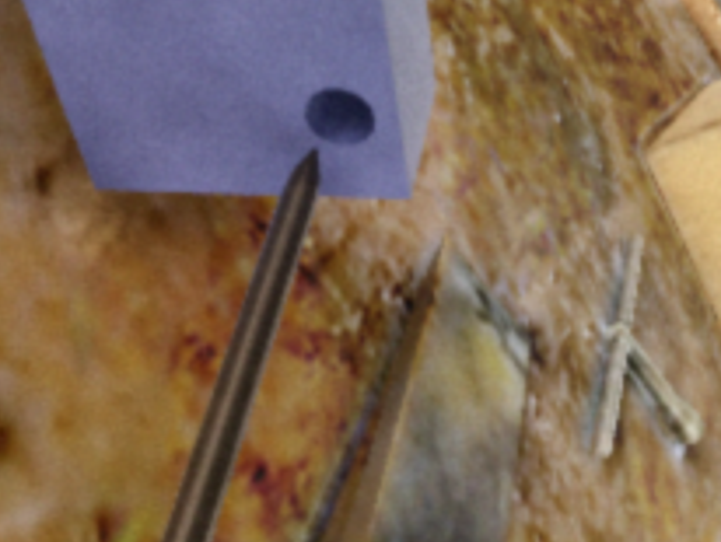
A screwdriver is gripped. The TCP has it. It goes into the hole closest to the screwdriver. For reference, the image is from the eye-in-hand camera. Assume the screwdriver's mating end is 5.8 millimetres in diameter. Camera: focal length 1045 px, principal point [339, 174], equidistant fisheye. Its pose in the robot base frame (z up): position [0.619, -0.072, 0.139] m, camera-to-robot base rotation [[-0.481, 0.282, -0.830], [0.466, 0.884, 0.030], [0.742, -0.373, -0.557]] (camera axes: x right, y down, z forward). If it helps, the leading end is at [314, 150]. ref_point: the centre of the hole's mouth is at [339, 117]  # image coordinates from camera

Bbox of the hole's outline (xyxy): [304, 89, 375, 145]
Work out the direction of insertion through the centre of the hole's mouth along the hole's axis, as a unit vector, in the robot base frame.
[-0.88, -0.47, 0.00]
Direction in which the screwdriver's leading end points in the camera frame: [0.20, -0.67, 0.72]
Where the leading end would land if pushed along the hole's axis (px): [315, 147]
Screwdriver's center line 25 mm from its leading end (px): [278, 261]
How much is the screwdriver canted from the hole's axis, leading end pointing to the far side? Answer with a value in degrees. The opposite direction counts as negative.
0
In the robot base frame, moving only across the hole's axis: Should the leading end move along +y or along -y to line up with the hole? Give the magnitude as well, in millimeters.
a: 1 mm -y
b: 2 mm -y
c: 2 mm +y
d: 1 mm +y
b
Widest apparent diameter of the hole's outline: 72 px
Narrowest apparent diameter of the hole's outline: 54 px
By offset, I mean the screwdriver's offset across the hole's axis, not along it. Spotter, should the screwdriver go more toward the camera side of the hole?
Yes
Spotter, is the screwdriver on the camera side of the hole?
No
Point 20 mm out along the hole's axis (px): [311, 204]
